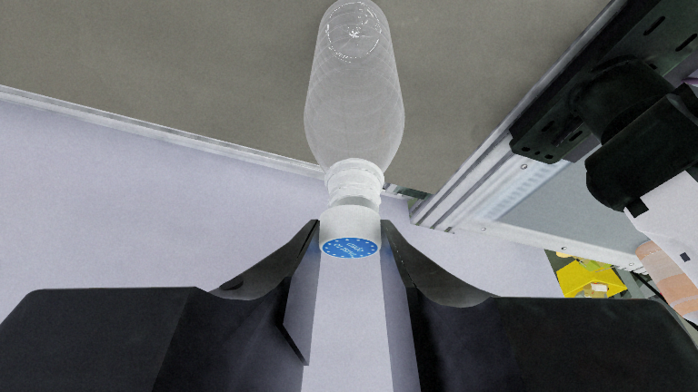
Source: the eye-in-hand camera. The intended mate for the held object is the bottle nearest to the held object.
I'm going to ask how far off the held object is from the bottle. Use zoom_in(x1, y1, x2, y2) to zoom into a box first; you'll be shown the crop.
zoom_in(290, 160, 410, 280)
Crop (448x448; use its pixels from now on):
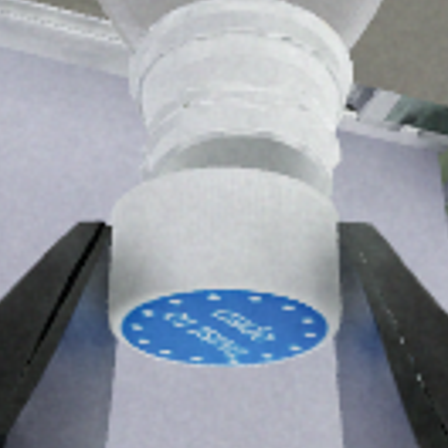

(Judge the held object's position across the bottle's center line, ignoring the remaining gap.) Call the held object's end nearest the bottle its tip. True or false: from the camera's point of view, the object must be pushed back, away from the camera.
False

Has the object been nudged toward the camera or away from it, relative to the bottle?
Away from it

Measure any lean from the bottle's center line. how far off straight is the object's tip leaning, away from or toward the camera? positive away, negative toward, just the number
-8°

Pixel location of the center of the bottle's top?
(240, 189)

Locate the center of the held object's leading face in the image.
(224, 222)

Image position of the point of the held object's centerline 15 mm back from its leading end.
(224, 327)

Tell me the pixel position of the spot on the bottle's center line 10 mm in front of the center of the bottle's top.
(239, 251)

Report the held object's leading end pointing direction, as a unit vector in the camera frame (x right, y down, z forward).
[0.01, -0.85, 0.52]

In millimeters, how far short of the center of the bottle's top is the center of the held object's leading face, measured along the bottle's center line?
4 mm

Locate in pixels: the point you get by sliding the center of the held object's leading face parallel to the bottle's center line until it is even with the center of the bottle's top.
(224, 200)

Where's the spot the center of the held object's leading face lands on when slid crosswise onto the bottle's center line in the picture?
(240, 210)
